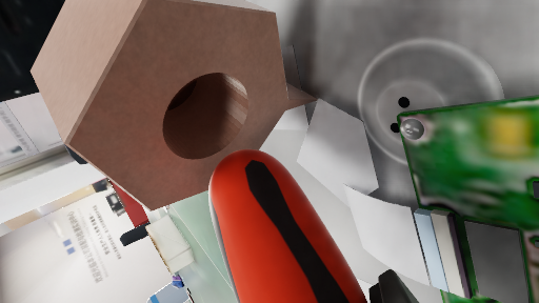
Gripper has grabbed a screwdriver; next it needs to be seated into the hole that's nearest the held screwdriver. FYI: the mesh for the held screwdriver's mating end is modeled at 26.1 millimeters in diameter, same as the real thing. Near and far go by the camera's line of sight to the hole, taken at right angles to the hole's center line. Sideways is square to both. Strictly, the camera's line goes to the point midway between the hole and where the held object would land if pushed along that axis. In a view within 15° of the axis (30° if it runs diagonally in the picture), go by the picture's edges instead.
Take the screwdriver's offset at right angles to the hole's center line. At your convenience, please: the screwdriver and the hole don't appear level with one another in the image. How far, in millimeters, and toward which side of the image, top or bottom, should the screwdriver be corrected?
Toward the top, 3.7 mm
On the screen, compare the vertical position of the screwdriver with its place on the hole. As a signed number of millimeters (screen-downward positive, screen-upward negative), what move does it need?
-3.7 mm
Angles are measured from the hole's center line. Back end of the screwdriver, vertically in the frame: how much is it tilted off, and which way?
17°, down
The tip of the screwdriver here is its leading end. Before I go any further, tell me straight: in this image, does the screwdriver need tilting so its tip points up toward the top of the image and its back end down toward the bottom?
No
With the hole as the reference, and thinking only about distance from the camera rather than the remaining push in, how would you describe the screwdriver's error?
Further from the camera than the target
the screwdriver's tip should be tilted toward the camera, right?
yes
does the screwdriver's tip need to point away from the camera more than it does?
no
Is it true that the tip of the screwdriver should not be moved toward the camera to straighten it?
No
